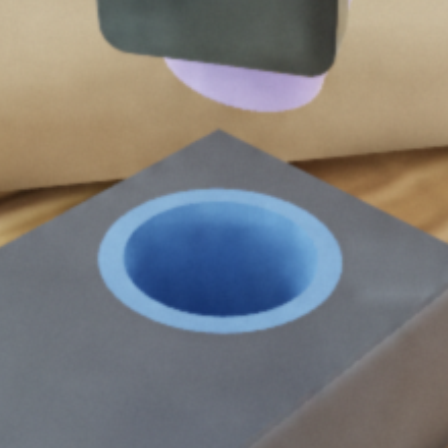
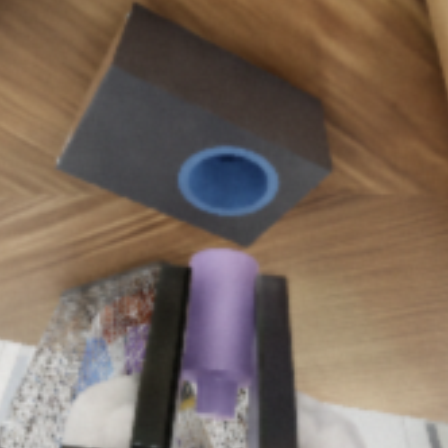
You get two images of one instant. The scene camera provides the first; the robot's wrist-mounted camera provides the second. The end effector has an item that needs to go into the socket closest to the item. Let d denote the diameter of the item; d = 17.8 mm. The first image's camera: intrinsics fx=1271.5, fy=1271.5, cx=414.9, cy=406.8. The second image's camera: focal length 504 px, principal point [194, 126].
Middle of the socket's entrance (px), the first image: [222, 256]
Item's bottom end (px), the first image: [242, 65]
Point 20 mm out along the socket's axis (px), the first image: [223, 101]
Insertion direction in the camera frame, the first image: [-0.11, 0.73, 0.67]
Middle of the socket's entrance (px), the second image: [227, 183]
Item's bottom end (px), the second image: [224, 262]
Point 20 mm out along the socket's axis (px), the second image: [225, 242]
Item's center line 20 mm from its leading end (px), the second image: [219, 349]
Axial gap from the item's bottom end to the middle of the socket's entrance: 24.4 mm
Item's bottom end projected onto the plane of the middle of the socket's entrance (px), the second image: [227, 188]
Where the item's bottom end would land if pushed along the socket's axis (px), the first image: [239, 258]

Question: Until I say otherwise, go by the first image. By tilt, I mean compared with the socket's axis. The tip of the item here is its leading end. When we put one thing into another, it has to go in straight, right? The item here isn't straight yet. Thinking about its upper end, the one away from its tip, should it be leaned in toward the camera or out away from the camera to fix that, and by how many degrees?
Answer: Out away from the camera, 3.3 degrees.

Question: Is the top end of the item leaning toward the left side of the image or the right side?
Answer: Right side

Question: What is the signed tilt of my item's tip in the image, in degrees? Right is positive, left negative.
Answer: -10.4°
